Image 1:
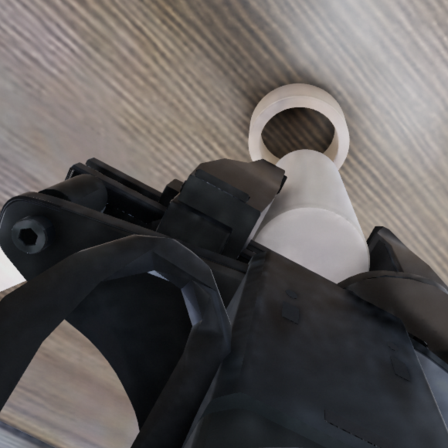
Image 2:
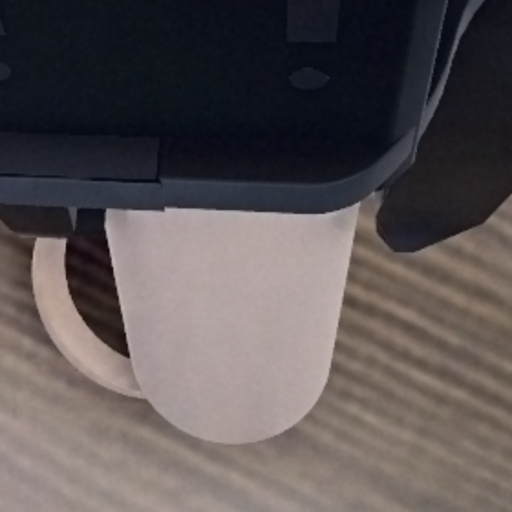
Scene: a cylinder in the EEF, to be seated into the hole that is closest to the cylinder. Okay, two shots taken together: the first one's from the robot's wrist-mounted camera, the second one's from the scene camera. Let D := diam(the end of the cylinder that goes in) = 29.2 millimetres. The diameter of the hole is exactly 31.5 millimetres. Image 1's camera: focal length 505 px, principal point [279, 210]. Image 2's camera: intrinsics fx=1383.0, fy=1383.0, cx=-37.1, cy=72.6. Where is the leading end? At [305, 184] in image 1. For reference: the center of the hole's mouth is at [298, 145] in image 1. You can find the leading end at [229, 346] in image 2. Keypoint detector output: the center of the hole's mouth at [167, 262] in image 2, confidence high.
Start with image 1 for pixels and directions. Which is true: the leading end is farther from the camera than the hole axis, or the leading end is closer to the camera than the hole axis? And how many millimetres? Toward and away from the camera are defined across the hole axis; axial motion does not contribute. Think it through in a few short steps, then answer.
Leading end at [305, 184], hole at [298, 145]
Gap along the axis ≈ 5.8 mm
Pushed straight in, it lands at [304, 177]
Its miss has a component of 33.1 px farther from the camera
Scale that way ≈ 2.17 px/mm
Offset = 33.1 / 2.17 = 15.3 mm
Answer: farther, 15.3 mm
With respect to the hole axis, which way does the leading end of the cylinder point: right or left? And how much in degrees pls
right, 1°
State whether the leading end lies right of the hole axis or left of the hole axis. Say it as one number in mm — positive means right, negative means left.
1.1
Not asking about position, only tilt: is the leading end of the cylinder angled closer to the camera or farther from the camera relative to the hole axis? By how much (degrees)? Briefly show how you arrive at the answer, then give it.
If it were straight, the cylinder would be seen about 30° from end-on
It's seen about 12° from end-on
Its tail end leans 30 - 12 = 18° closer to the camera, so its leading end points farther from the camera
Answer: farther, 18°
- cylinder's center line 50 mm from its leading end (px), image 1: [306, 218]
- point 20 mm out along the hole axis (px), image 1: [300, 168]
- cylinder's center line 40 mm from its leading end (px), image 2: [228, 236]
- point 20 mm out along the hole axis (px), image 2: [185, 245]
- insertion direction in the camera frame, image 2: [0.01, 0.25, 0.97]
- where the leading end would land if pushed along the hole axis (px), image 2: [222, 348]
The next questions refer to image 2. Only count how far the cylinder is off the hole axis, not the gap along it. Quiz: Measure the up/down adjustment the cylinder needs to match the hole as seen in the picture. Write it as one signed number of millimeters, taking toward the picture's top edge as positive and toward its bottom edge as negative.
+13.1 mm
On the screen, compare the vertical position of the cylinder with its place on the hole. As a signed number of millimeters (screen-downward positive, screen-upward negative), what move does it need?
-13.1 mm
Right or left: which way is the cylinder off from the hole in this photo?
It's off to the right.
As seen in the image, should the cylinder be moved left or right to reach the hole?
Left
